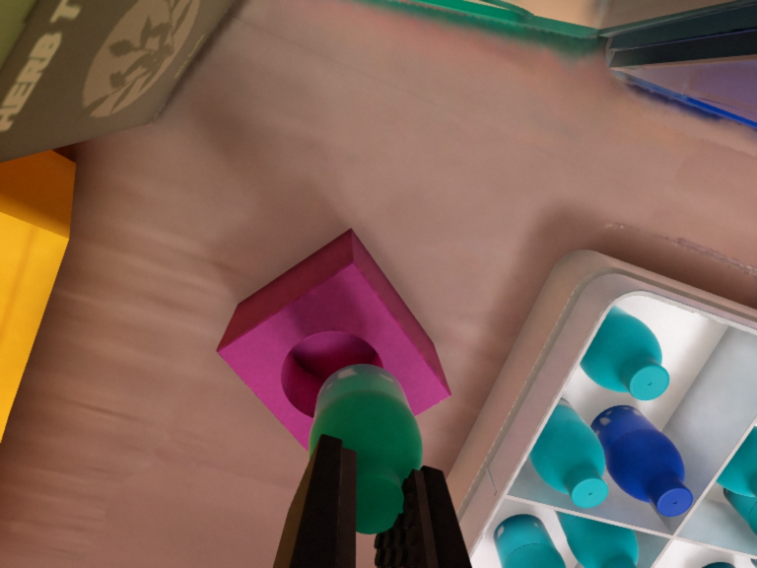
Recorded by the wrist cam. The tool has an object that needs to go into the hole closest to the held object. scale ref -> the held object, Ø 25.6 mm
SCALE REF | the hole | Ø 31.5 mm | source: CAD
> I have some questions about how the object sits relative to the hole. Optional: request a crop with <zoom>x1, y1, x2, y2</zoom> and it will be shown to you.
<zoom>200, 228, 540, 568</zoom>
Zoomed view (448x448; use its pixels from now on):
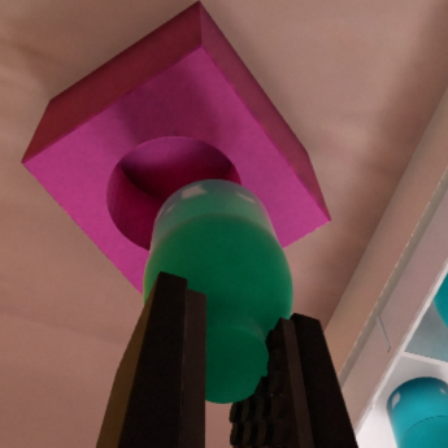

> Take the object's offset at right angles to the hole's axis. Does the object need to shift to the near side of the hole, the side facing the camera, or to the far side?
far

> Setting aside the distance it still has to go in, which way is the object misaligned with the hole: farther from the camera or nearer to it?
Nearer

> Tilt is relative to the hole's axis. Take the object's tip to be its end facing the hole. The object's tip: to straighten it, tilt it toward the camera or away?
Toward, by 6°.

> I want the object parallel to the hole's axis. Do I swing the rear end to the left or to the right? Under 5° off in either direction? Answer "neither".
neither

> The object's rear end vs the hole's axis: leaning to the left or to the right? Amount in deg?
right, 1°

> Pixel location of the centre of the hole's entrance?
[175, 197]

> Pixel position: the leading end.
[212, 232]

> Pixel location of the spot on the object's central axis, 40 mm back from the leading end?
[225, 363]

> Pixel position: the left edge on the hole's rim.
[106, 199]

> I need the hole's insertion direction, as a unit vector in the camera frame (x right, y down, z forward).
[-0.07, -0.36, 0.93]

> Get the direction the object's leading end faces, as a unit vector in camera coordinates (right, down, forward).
[-0.08, -0.25, 0.97]

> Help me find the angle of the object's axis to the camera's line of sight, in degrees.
28°

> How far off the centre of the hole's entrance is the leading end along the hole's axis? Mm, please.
21.8 mm

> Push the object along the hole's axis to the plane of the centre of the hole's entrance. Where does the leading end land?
[209, 178]

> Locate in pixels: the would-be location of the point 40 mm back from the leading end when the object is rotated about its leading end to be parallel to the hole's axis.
[221, 388]
